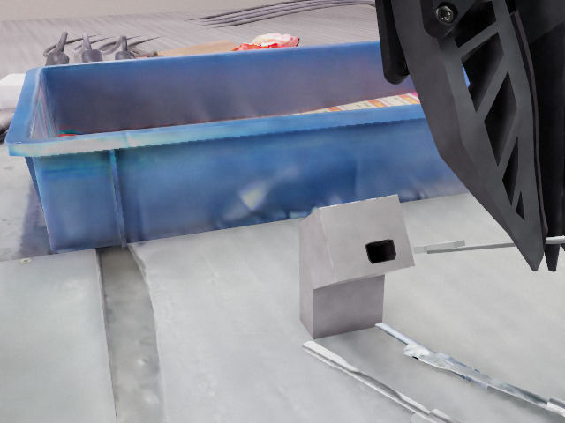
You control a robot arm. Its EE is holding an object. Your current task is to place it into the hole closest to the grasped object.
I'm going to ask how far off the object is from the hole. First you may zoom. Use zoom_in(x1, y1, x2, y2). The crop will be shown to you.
zoom_in(350, 190, 490, 330)
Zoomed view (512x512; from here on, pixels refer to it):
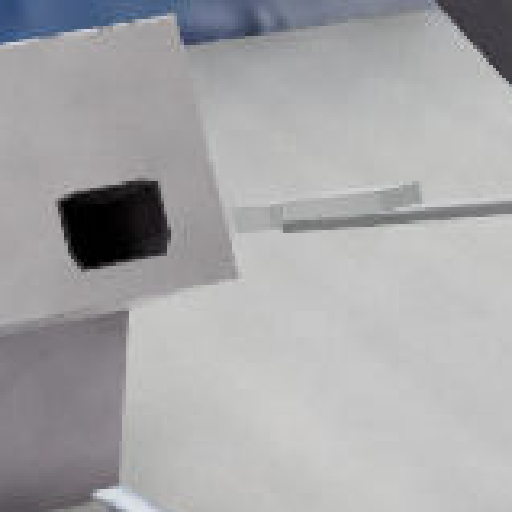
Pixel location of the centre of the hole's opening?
[115, 224]
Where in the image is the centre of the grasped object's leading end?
[250, 217]
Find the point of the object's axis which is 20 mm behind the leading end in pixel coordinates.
[343, 208]
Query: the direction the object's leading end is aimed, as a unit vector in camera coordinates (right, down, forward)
[-0.25, 0.10, 0.96]
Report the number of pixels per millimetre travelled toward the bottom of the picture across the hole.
8.6
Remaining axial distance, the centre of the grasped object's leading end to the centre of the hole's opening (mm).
27.2 mm
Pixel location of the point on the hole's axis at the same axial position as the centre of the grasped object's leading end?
[209, 188]
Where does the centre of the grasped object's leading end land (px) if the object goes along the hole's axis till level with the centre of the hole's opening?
[152, 250]
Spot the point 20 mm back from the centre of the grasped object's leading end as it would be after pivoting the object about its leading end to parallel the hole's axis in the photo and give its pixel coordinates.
[336, 188]
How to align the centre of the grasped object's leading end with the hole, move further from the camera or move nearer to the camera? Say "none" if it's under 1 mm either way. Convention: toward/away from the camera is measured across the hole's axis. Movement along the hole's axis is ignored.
nearer
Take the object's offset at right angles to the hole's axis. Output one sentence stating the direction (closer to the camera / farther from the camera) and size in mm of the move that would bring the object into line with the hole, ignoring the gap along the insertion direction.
Move it 3.3 mm closer to the camera.
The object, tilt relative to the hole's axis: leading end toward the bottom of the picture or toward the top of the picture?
up
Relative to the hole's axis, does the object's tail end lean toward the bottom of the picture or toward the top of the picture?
down
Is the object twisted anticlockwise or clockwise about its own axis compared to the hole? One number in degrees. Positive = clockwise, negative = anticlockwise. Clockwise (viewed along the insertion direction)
-1
